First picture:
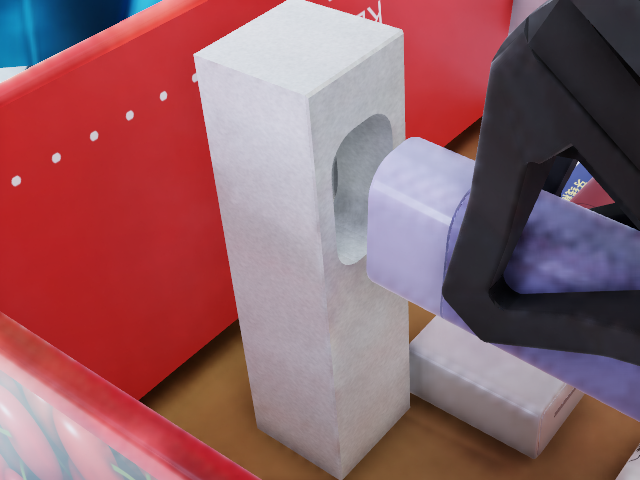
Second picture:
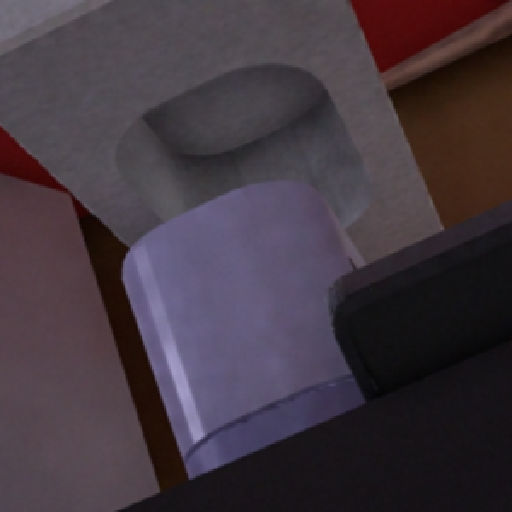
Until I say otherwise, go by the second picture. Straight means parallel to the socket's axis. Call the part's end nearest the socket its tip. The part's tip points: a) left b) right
a
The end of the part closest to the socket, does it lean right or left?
It leans left.
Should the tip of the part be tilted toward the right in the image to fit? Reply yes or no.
yes
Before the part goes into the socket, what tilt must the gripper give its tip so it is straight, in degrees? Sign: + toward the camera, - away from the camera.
-4°
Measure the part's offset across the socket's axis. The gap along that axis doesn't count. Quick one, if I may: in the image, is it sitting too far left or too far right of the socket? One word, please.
left
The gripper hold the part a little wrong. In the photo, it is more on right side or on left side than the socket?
Left side
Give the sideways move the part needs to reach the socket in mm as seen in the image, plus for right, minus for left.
+3.4 mm
